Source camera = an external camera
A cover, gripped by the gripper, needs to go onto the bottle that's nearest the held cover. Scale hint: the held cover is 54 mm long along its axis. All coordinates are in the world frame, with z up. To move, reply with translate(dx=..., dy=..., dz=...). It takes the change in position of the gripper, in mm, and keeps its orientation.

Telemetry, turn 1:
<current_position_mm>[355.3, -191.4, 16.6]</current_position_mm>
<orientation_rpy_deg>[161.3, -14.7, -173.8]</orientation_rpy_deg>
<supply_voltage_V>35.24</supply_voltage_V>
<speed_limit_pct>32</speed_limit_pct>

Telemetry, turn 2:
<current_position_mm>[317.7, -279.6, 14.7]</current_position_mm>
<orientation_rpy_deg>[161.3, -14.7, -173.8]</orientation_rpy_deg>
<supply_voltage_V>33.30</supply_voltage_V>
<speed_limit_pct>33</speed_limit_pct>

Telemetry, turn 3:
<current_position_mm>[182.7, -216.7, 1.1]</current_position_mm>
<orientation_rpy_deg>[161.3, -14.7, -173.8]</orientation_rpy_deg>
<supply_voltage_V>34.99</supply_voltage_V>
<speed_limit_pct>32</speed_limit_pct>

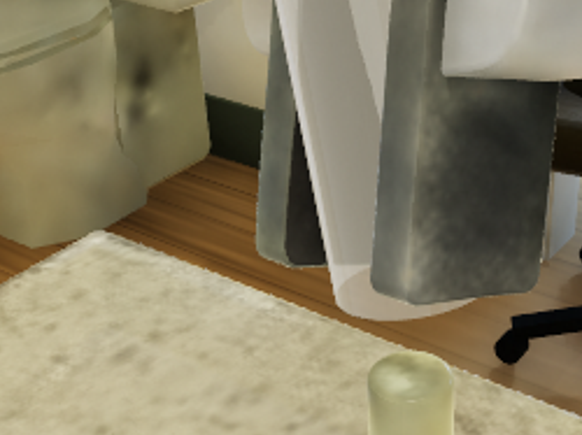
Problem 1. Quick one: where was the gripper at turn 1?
[355.3, -191.4, 16.6]
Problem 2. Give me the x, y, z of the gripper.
[182.7, -216.7, 1.1]
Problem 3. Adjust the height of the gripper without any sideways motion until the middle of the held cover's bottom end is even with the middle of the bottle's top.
translate(dx=0.0, dy=0.0, dz=-13.3)
